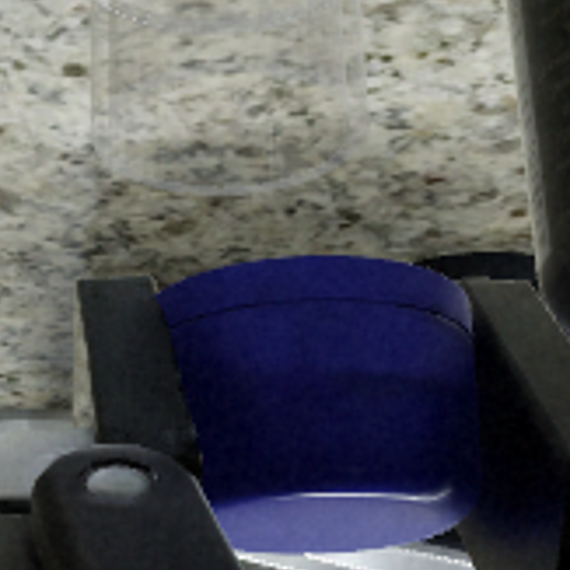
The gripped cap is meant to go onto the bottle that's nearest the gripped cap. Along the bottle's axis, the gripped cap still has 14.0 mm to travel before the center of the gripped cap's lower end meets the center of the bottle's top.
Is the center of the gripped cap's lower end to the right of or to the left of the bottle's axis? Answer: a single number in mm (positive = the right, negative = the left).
5.8
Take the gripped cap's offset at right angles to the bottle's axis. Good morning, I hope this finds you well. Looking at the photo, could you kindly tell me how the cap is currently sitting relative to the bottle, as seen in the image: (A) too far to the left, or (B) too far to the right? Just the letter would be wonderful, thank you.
B
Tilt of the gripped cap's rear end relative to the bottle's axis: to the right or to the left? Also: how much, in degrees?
Right, 1°
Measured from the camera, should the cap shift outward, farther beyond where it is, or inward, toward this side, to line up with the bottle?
Inward
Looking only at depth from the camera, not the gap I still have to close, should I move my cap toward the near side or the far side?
Toward the near side.
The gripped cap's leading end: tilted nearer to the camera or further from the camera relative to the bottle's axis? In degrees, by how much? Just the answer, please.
Nearer, 3°
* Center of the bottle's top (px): (228, 133)
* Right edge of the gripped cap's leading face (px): (468, 305)
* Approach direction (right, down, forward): [0.02, -0.90, 0.43]
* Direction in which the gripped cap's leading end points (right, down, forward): [0.01, -0.92, 0.38]
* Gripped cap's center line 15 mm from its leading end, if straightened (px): (310, 469)
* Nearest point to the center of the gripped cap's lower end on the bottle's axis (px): (234, 273)
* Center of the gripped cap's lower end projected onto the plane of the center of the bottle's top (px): (294, 177)
